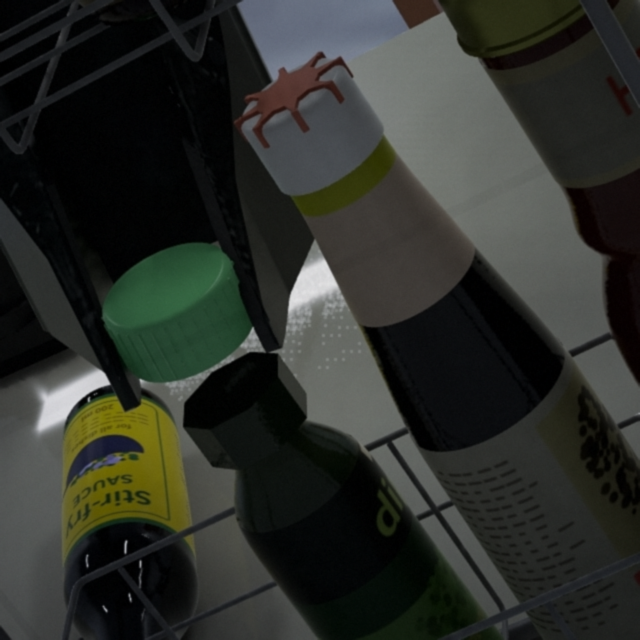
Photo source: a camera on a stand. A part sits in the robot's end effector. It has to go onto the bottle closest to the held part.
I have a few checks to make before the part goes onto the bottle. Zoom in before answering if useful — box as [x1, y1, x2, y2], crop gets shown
[120, 230, 350, 460]
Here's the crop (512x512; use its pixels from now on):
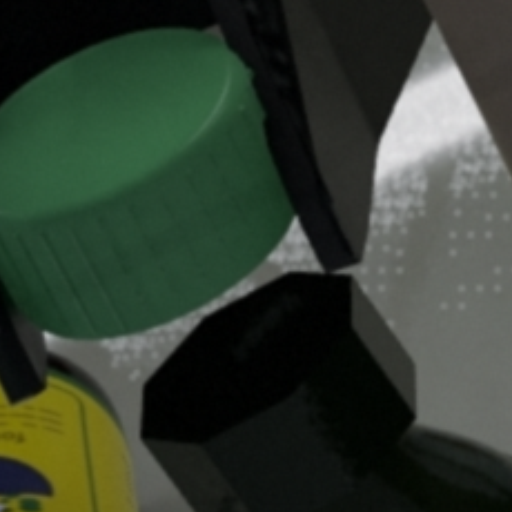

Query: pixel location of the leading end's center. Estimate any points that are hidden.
(161, 238)

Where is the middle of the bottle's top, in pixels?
(243, 355)

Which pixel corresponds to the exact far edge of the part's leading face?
(117, 173)

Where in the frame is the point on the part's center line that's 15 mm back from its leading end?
(107, 139)

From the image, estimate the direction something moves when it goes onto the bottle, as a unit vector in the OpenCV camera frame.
[0.50, 0.75, 0.43]

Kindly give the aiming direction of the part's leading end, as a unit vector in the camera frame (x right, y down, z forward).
[0.38, 0.76, 0.52]

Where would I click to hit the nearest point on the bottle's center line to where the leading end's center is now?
(162, 241)

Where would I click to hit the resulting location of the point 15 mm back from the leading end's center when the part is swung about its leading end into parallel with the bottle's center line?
(92, 141)

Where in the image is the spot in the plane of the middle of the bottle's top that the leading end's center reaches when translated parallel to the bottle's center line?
(242, 353)

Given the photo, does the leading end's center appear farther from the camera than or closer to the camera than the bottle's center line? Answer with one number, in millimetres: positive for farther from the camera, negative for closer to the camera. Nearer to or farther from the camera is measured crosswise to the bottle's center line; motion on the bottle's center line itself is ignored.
1

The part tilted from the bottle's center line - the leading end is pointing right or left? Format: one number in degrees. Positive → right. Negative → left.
-6.0

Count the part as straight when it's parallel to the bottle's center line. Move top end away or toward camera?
away

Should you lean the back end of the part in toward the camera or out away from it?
away
